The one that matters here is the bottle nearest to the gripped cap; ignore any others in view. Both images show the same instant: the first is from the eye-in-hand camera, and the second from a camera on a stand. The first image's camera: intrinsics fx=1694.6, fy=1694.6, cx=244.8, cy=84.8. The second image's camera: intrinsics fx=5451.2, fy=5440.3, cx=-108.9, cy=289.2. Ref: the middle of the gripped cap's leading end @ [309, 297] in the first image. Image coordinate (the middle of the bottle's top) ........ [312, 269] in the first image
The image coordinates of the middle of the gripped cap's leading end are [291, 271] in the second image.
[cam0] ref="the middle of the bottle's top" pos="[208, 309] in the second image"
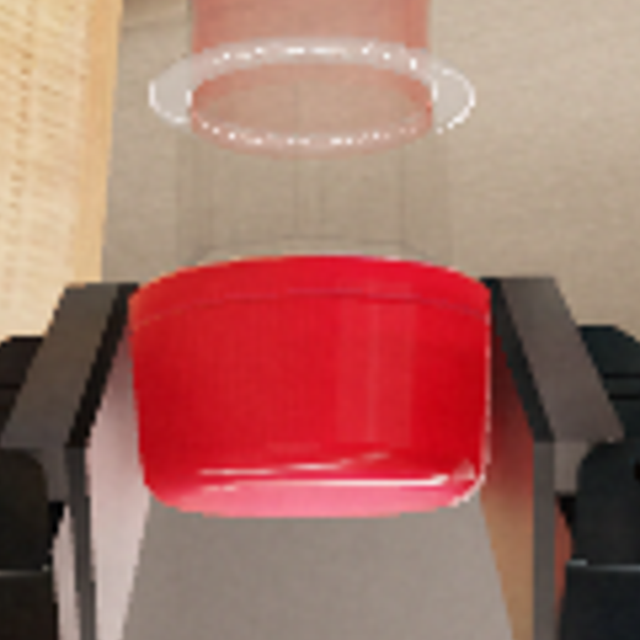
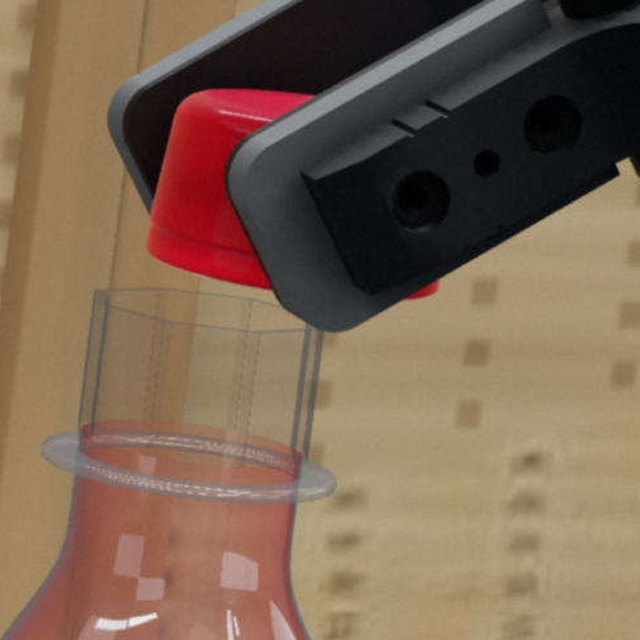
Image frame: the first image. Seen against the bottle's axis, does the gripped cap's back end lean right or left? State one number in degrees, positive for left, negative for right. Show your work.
Leading end at [309, 297]
10 mm back along its center line: [311, 410]
If it were straight, that would be at [309, 410]
The difference has a component of 1.8 px right
At about 11.48 px/mm, that's 1.8 / 11.48 = 0.2 mm
Its back end leans asin(0.2 / 10) = 1° that way, so its leading end points left
=> -1

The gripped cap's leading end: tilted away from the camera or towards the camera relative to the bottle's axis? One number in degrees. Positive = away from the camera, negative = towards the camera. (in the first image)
1

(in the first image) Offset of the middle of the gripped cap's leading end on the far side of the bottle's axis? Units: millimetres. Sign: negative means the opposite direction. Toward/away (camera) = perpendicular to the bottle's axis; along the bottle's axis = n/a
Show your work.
The first image: leading end at [309, 297], bottle at [312, 269]
The second image: leading end at [291, 271], bottle at [208, 309]
Let g be the gap along the axis, d the offset away from the first image's camera, and s the offset to the right in the first image
s ≈ -0.3 mm
In the first image it looks 2.5 mm out along the axis: 0.97 g + 0.23 d = 2.5
In the second image it looks 8.4 mm across the axis (right is positive): -0.94 d + 0.35 s = 8.4
Solving: g = 4.7 mm, d = -9.0 mm
=> -9.0
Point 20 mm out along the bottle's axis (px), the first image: [314, 484]
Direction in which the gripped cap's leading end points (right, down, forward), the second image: [-0.13, 0.98, 0.16]
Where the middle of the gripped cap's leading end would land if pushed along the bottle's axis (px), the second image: [286, 314]
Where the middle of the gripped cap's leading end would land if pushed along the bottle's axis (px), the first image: [308, 246]

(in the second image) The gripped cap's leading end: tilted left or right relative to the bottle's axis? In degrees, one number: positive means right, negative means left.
-1

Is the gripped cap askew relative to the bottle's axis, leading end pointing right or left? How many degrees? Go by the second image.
Left, 1°
